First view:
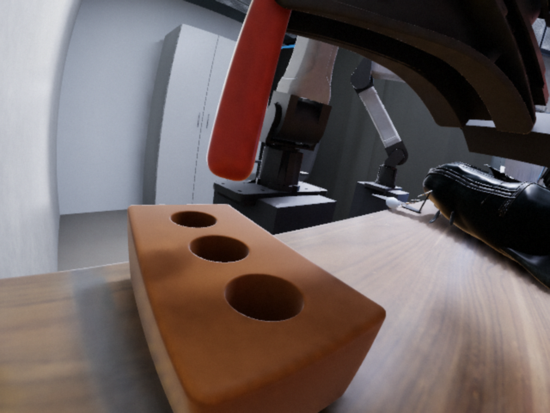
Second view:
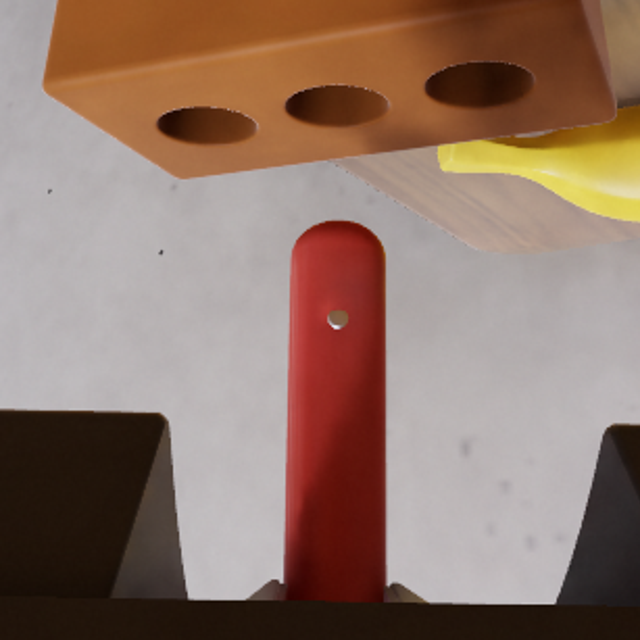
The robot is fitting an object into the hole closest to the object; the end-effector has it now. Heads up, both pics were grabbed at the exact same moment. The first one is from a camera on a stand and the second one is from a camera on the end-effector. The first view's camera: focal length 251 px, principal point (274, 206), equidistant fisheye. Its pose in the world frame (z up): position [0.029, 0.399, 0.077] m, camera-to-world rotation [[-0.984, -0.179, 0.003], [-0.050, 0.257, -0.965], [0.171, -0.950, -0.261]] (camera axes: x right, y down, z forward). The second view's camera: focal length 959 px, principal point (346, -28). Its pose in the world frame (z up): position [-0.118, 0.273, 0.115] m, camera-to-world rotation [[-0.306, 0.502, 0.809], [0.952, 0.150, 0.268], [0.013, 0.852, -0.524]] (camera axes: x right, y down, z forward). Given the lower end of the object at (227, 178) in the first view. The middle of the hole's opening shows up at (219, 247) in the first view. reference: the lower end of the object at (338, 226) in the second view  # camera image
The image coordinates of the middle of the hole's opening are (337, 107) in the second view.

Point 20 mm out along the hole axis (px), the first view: (225, 188)
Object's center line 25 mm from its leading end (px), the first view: (248, 98)
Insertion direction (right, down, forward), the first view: [-0.17, 0.95, 0.26]
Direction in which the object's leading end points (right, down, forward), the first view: [-0.26, 0.94, 0.21]
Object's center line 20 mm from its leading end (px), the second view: (337, 341)
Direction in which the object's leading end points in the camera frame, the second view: [0.01, -0.79, 0.61]
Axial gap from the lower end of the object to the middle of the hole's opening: 23 mm
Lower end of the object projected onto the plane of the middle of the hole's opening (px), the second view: (337, 107)
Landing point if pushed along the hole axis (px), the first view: (219, 247)
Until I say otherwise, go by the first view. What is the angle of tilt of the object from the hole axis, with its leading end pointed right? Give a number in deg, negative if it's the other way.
-6
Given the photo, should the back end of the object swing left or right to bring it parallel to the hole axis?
Left
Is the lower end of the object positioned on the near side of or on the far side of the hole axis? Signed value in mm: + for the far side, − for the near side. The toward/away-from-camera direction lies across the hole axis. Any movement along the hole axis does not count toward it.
0
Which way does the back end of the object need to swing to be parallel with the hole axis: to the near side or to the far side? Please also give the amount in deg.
2° to the near side
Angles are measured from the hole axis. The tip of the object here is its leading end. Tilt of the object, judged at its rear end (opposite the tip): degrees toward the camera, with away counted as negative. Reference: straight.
-2°
